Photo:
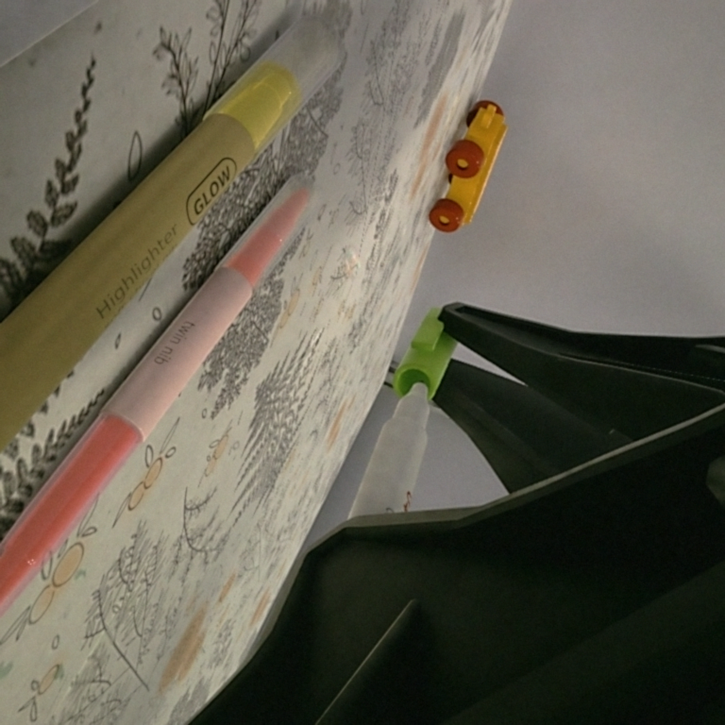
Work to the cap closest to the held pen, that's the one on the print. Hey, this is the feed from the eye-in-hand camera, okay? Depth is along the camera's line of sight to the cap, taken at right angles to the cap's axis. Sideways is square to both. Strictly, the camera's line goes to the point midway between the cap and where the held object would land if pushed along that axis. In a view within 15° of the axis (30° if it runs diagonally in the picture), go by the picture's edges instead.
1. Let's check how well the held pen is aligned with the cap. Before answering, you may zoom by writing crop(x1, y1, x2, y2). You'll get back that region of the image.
crop(370, 340, 500, 470)
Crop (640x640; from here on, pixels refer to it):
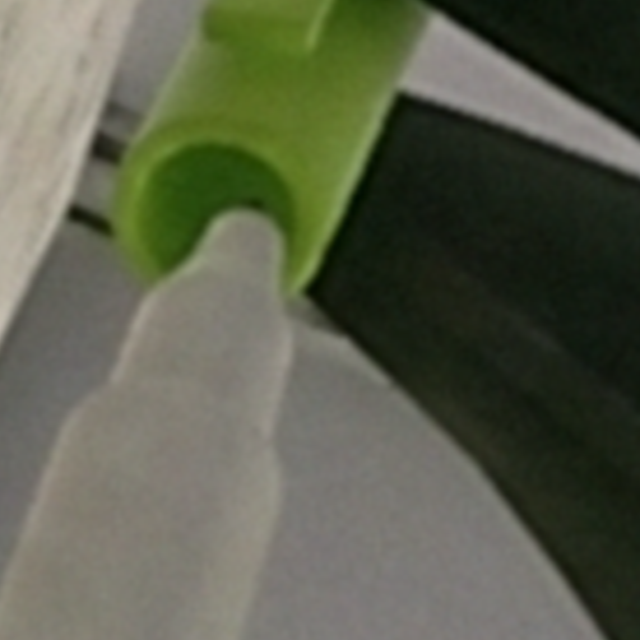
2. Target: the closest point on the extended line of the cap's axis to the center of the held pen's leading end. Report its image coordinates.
(205, 240)
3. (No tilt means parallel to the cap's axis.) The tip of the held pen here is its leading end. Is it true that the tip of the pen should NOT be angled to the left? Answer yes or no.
yes
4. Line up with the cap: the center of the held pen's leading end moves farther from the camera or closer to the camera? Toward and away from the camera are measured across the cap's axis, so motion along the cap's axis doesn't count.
Farther
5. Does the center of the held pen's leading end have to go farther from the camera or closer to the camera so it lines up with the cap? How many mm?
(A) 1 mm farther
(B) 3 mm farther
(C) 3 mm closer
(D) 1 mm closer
B
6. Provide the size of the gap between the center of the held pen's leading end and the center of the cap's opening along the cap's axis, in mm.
3 mm
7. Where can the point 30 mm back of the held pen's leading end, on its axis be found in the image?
(140, 558)
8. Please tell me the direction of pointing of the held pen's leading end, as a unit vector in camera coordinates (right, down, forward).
[0.24, -0.48, 0.84]
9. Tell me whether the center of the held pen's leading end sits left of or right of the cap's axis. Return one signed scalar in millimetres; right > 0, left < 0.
2
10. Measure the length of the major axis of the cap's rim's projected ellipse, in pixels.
164 px
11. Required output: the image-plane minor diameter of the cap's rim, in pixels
148 px
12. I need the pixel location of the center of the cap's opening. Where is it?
(216, 218)
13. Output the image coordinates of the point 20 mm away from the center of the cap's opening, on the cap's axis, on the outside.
(130, 386)
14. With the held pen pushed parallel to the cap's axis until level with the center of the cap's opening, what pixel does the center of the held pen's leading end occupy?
(268, 182)
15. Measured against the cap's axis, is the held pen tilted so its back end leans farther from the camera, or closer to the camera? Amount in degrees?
Farther, 6.8°
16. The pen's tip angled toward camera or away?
toward
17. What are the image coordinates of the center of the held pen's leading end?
(258, 203)
